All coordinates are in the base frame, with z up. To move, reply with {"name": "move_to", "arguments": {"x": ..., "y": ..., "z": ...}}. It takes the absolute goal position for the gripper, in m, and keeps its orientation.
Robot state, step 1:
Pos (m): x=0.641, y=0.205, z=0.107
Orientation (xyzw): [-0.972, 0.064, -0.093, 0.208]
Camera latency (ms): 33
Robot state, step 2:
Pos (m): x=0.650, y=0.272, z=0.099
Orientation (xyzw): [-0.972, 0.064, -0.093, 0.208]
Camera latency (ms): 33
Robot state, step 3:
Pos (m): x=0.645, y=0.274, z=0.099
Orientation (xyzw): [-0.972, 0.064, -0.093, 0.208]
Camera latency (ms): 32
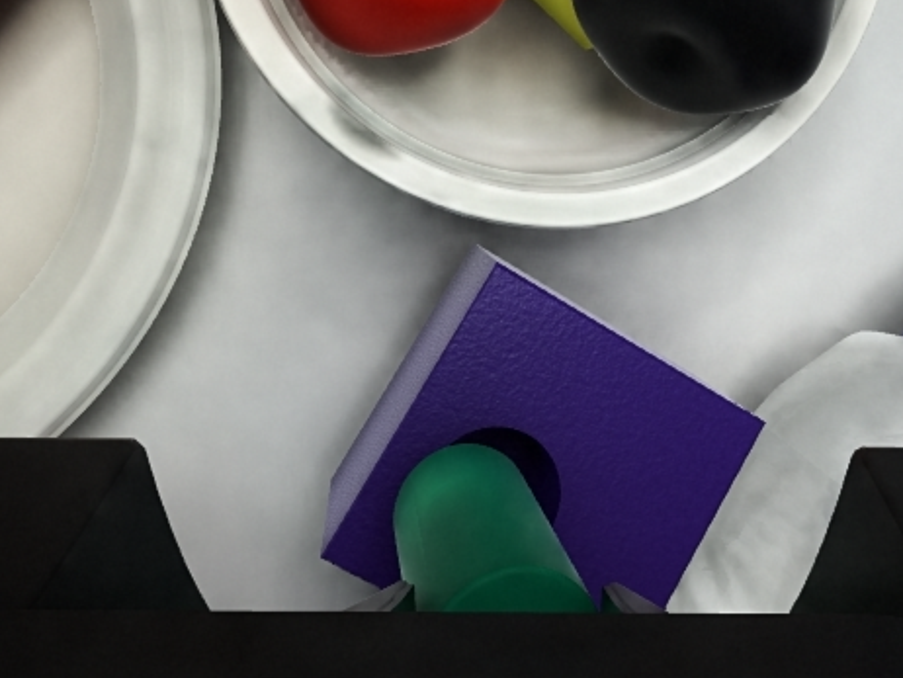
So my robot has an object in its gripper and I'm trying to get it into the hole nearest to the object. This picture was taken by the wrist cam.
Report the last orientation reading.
[-0.972, 0.064, -0.093, 0.208]
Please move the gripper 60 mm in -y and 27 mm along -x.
{"name": "move_to", "arguments": {"x": 0.618, "y": 0.214, "z": 0.099}}
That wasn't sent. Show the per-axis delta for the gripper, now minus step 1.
x=0.004, y=0.069, z=-0.008
